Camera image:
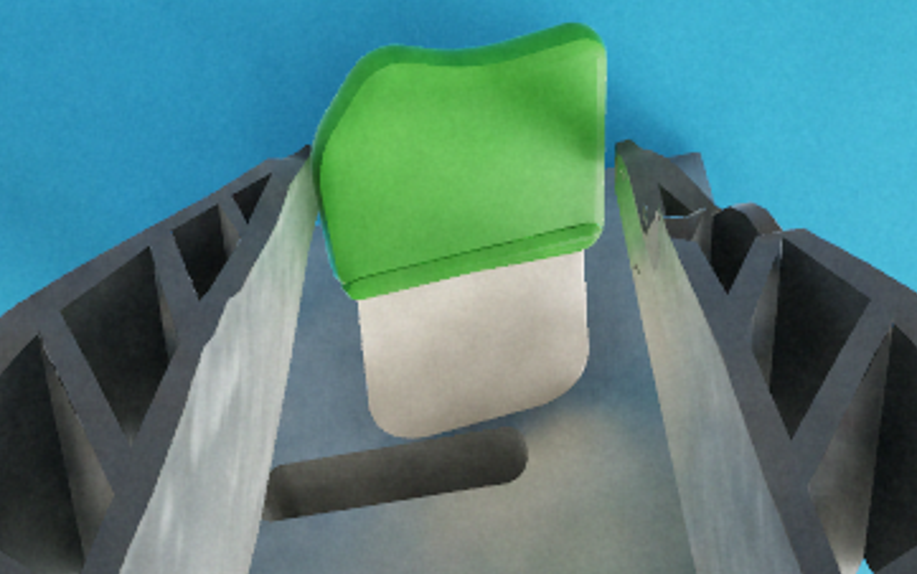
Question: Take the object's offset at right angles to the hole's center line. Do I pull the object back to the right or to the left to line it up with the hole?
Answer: left
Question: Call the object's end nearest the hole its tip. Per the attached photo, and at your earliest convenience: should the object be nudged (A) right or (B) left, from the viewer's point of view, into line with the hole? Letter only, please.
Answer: B
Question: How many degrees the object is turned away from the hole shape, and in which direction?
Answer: 17° counterclockwise
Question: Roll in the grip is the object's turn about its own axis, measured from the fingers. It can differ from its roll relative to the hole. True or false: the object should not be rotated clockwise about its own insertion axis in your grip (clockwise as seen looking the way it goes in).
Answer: False
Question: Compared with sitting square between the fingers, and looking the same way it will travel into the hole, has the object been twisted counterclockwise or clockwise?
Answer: counterclockwise
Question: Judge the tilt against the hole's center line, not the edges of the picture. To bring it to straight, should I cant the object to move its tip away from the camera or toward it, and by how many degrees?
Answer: Tip toward the camera, 3°
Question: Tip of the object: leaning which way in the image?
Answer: Left
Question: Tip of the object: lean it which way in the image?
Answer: Right
